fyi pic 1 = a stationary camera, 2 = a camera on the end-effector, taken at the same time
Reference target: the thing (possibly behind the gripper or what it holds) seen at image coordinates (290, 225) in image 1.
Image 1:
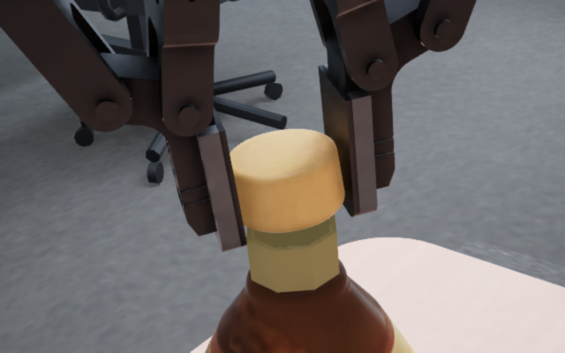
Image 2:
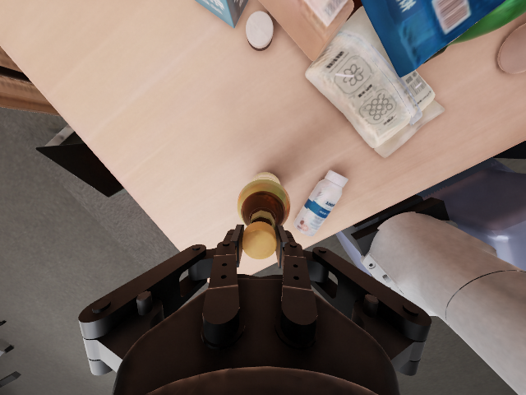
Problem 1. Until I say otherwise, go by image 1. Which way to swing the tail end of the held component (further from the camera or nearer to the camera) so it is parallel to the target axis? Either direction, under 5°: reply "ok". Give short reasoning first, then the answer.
If it were straight, the held component would be seen about 61° from end-on
It's seen about 61° from end-on
Its tail end leans 61 - 61 = 0°
Answer: ok

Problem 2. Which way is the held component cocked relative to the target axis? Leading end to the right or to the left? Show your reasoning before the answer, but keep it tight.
Leading end at [289, 204]
10 mm back along its center line: [284, 172]
If it were straight, that would be at [286, 172]
The difference has a component of 2.4 px to the left
At about 3.71 px/mm, that's 2.4 / 3.71 = 0.6 mm
Its tail end leans asin(0.6 / 10) = 3° that way, so its leading end points to the right
Answer: Right

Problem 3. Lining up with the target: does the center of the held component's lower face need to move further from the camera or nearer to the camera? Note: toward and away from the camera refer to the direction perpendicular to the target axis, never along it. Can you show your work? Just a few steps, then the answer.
Image 1: leading end at [289, 204], target at [290, 225]
Image 2: leading end at [259, 235], target at [261, 227]
Let g be the gap along the axis, d the offset away from image 1's camera, and s the offset to the right in image 1
s ≈ 0.2 mm
In image 1 it looks 5.9 mm out along the axis: 0.86 g + 0.51 d = 5.9
In image 2 it looks 7.8 mm out along the axis: 0.47 g + 0.87 d - 0.15 s = 7.8
Solving: g = 2.2 mm, d = 7.8 mm
Answer: Nearer
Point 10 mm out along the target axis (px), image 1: [287, 193]
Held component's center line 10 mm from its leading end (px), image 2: [259, 241]
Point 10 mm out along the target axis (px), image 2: [261, 232]
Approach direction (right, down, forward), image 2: [0.04, -0.29, 0.96]
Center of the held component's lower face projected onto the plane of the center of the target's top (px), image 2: [259, 234]
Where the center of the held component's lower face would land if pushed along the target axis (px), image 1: [290, 211]

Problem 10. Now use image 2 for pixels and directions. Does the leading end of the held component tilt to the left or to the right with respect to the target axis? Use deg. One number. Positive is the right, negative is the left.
-4

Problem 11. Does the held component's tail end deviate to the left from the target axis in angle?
No

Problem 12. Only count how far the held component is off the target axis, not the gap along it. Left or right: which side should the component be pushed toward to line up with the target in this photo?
right

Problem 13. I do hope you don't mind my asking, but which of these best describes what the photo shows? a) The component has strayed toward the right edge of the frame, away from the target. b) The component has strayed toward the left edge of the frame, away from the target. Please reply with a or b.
b
